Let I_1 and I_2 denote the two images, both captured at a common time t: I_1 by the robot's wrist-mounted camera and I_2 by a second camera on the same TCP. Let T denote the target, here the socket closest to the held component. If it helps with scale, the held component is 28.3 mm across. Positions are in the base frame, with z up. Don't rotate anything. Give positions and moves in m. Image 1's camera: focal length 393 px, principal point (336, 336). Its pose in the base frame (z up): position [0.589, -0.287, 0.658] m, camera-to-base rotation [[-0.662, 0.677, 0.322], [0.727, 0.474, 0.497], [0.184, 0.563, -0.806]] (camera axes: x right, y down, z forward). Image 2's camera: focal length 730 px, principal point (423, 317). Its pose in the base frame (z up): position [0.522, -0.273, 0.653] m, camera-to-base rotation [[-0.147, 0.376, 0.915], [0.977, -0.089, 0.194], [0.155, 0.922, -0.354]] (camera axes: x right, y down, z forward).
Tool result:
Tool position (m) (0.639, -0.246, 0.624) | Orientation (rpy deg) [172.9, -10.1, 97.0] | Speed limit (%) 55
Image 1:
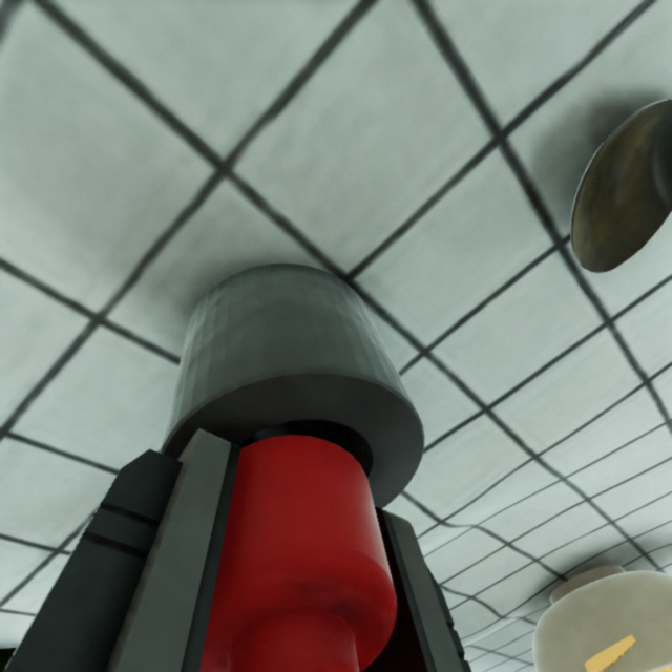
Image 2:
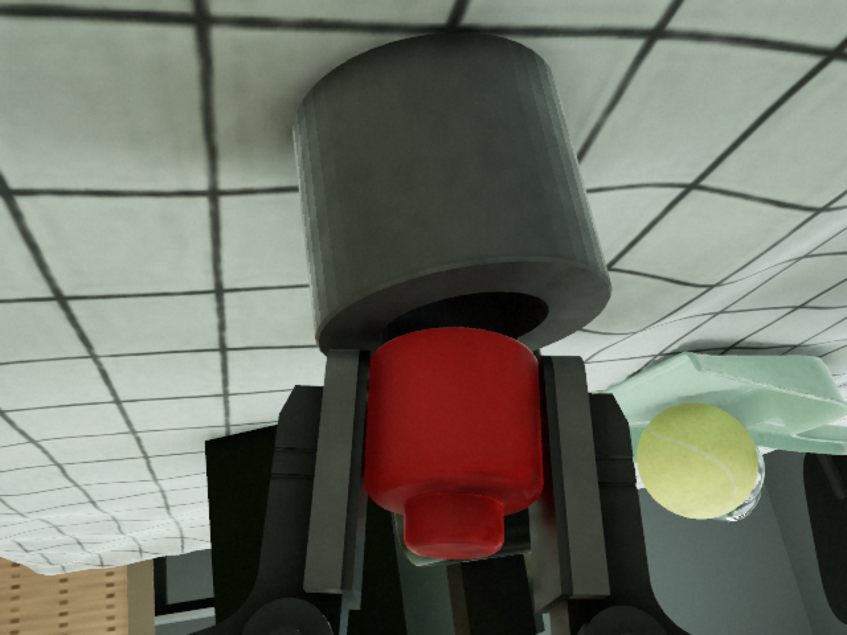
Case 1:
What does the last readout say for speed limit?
55%
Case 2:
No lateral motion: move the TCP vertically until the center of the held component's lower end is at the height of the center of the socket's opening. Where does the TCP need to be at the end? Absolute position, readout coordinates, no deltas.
(0.639, -0.246, 0.617)
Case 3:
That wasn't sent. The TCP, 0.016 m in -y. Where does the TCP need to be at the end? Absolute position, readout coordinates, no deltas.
(0.639, -0.262, 0.624)
